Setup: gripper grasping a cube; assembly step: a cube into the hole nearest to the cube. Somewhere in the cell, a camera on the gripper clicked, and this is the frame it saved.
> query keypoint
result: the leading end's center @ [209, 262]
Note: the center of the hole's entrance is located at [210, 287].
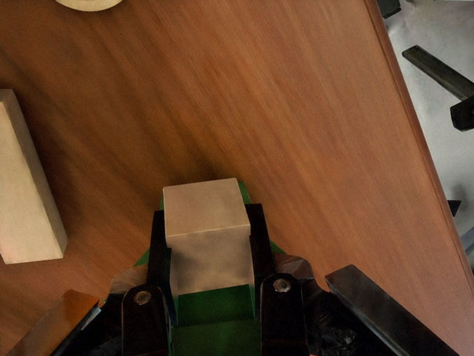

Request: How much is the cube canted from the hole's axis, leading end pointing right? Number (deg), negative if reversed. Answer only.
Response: -1
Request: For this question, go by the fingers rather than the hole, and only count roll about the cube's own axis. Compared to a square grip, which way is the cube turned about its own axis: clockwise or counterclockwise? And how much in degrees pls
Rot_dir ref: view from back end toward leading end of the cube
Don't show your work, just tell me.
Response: 5° counterclockwise
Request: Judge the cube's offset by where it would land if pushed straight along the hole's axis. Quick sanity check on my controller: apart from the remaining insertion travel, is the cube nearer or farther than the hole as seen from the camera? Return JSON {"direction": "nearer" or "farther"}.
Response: {"direction": "farther"}
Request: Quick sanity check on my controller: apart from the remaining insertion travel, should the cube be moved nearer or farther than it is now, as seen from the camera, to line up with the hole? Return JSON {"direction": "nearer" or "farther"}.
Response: {"direction": "nearer"}
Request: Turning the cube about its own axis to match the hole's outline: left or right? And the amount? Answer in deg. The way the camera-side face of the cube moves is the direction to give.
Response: 4° left
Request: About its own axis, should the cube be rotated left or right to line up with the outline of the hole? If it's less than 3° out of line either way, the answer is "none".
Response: left
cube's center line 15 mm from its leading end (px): [206, 232]
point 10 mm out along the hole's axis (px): [208, 270]
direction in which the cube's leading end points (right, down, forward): [0.04, 0.83, 0.56]
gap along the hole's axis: 10.4 mm
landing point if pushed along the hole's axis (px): [211, 280]
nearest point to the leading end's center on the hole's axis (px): [208, 269]
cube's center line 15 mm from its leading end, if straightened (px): [206, 233]
